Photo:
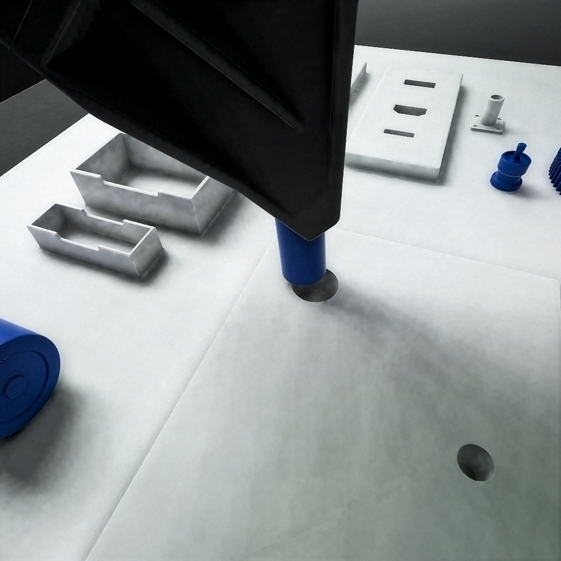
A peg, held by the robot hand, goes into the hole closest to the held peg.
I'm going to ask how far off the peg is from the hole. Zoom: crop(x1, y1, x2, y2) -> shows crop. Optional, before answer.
crop(250, 220, 360, 330)
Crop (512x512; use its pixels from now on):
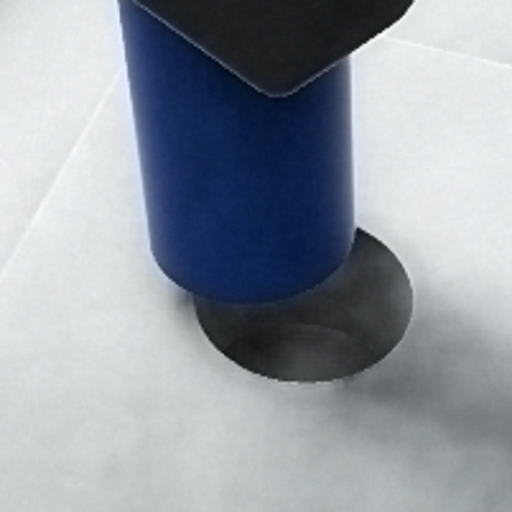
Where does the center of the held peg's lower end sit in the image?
[252, 234]
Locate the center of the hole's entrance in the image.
[303, 295]
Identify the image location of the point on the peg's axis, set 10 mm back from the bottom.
[244, 136]
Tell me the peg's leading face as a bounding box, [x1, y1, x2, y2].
[149, 165, 355, 308]
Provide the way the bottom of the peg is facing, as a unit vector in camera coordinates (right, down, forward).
[0.10, 0.71, 0.70]
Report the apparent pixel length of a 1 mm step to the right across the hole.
12.9
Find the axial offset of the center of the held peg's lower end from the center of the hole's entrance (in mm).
3.3 mm
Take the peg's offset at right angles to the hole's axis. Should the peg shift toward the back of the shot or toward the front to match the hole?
Toward the front
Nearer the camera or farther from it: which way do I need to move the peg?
Nearer the camera.
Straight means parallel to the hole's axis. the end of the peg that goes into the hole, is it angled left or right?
right
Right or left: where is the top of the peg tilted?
left
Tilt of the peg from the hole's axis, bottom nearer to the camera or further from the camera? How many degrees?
Nearer, 4 degrees
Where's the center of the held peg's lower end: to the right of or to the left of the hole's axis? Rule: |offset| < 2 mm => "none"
Left
